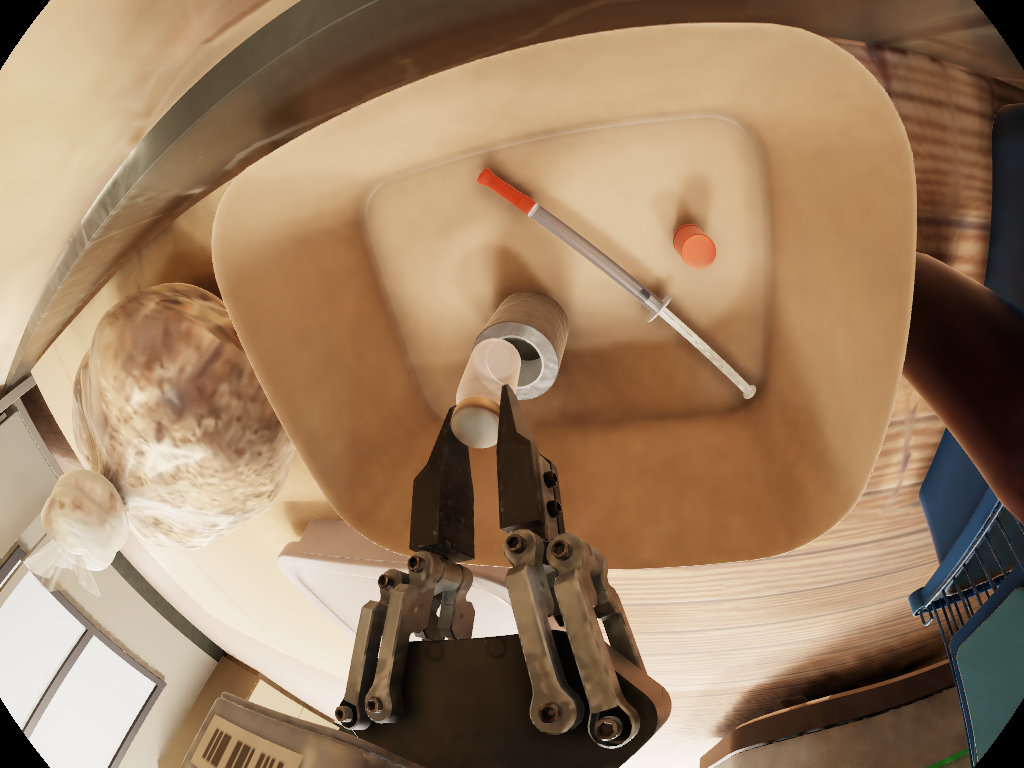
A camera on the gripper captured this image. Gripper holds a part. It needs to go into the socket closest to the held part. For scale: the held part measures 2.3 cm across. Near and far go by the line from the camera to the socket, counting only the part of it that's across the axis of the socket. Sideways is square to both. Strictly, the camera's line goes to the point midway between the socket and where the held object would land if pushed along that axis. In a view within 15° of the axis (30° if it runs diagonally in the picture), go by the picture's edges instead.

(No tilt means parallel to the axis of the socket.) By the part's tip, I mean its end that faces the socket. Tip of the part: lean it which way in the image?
Right

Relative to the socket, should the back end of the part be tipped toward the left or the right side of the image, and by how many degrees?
Toward the left side, 6 degrees

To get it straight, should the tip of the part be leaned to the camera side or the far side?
Lean it 3° to the camera side.

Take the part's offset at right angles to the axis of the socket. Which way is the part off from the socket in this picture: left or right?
left
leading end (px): (496, 359)
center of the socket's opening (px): (514, 362)
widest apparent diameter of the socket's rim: 56 px
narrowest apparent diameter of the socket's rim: 47 px
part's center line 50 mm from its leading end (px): (477, 425)
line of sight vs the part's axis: 30°
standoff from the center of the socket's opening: 2.8 mm
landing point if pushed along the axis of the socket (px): (497, 356)
